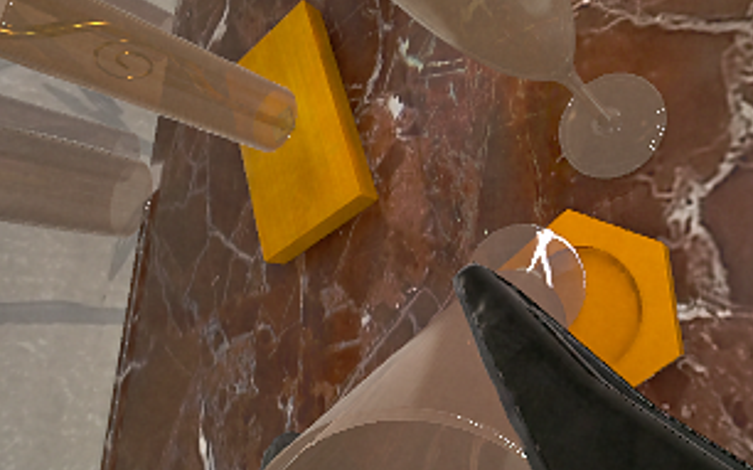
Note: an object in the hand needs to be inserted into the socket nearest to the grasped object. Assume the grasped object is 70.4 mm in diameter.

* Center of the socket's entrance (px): (578, 308)
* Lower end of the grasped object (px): (525, 284)
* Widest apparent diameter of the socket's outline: 128 px
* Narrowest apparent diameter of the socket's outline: 120 px
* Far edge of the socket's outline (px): (522, 300)
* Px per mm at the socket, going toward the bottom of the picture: 1.7
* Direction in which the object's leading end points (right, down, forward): [0.10, -0.06, 0.99]

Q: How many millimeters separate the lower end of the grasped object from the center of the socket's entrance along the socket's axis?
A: Hard to tell at this size: roughly 3 to 35 mm. A closer look would help.
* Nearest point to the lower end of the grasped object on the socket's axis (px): (565, 307)
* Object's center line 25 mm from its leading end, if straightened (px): (505, 280)
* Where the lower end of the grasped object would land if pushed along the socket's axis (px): (539, 286)

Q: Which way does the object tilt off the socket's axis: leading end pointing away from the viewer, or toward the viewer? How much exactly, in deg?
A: 24.7 degrees away

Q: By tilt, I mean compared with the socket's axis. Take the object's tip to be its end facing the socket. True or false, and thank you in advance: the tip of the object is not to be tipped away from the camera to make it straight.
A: True

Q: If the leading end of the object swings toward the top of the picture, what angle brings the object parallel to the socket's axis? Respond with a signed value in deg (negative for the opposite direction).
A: -9.4

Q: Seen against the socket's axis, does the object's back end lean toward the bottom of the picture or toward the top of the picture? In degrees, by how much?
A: 9.4 degrees down

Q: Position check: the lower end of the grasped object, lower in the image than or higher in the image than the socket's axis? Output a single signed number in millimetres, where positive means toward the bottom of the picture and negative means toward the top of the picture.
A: -9.7

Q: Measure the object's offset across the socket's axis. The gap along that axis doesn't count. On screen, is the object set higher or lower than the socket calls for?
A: higher

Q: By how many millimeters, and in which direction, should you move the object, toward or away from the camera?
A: 26.8 mm toward the camera

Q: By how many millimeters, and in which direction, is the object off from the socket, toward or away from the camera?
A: 26.8 mm away from the camera
